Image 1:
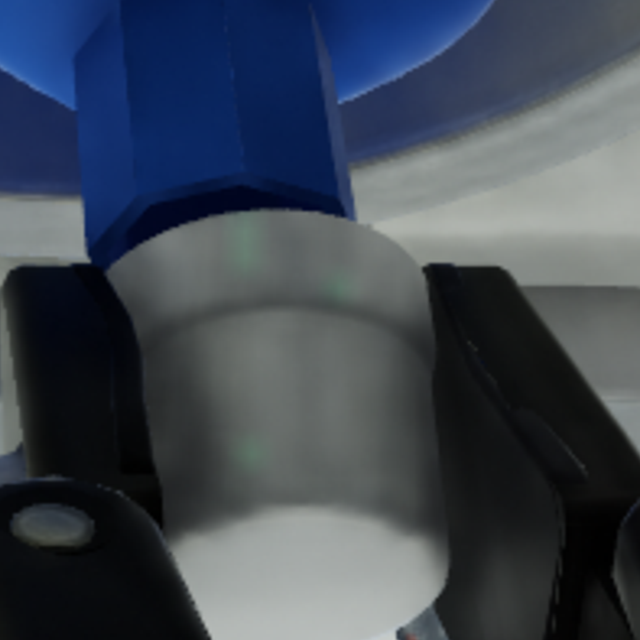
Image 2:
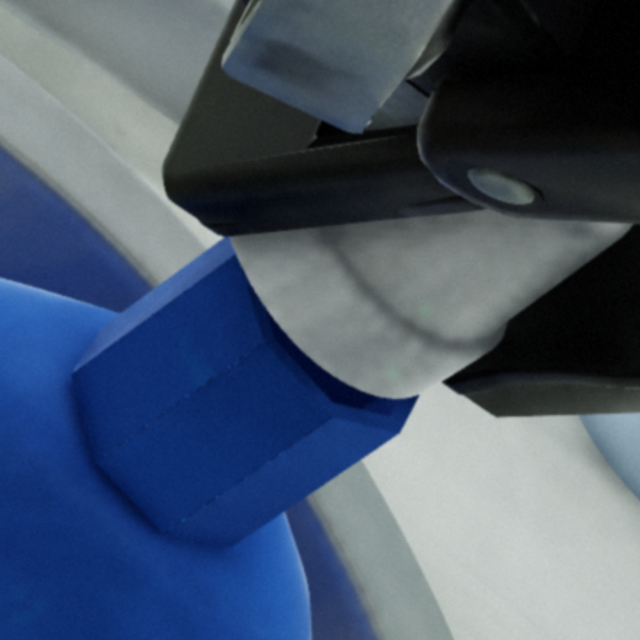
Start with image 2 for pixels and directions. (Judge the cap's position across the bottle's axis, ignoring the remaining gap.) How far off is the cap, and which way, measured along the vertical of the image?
4.1 mm toward the top
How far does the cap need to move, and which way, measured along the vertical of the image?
4.1 mm toward the bottom
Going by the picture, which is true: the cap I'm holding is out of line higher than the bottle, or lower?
higher
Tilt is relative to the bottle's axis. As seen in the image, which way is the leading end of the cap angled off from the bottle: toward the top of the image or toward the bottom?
top
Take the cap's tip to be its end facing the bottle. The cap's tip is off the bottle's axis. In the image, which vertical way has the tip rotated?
Up
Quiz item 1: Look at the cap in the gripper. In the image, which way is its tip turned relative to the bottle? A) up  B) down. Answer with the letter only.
A
